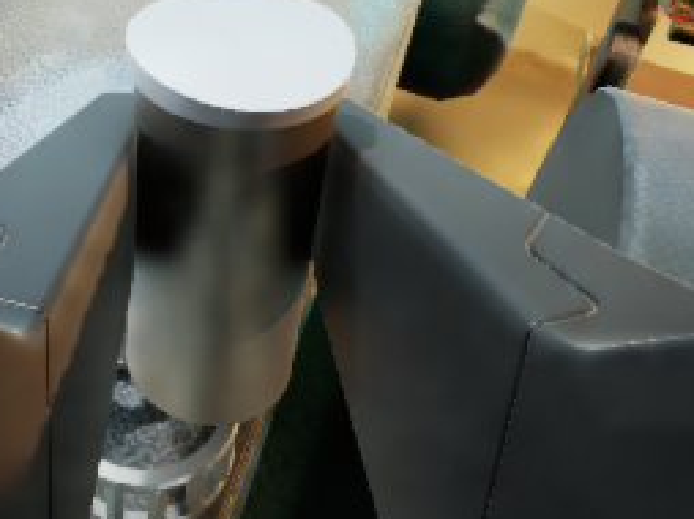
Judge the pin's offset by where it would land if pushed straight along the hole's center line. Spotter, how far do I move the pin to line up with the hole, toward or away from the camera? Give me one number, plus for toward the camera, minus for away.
+3.0 mm
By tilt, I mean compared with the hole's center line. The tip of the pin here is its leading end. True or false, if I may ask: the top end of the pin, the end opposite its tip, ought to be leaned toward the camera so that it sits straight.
True
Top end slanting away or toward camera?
away
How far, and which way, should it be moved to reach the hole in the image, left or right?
7.7 mm left
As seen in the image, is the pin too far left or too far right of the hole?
Too far right
